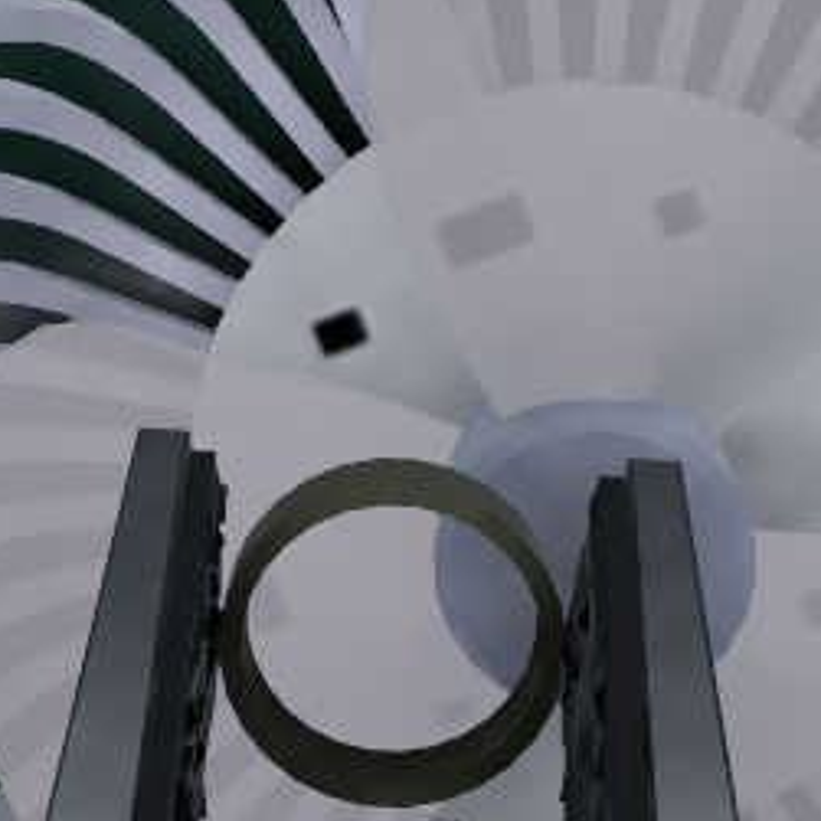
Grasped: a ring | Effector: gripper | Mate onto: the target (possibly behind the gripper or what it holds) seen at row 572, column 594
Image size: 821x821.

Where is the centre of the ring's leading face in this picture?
(391, 618)
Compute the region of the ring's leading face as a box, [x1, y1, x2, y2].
[226, 459, 558, 769]
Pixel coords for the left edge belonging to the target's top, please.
(439, 566)
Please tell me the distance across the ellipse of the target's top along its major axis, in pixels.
312
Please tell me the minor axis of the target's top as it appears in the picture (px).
291
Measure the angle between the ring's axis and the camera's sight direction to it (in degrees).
21
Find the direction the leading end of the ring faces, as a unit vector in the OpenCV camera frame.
[0.07, -0.30, 0.95]
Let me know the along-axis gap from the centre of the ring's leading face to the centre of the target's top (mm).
20.6
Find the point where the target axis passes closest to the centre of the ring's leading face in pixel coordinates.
(602, 646)
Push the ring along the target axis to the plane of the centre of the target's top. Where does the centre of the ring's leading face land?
(404, 547)
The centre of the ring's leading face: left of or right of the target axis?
left
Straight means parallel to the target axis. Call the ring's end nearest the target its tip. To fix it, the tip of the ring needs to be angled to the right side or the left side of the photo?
It needs to be angled to the right side.
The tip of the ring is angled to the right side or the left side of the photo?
It is angled to the left side.
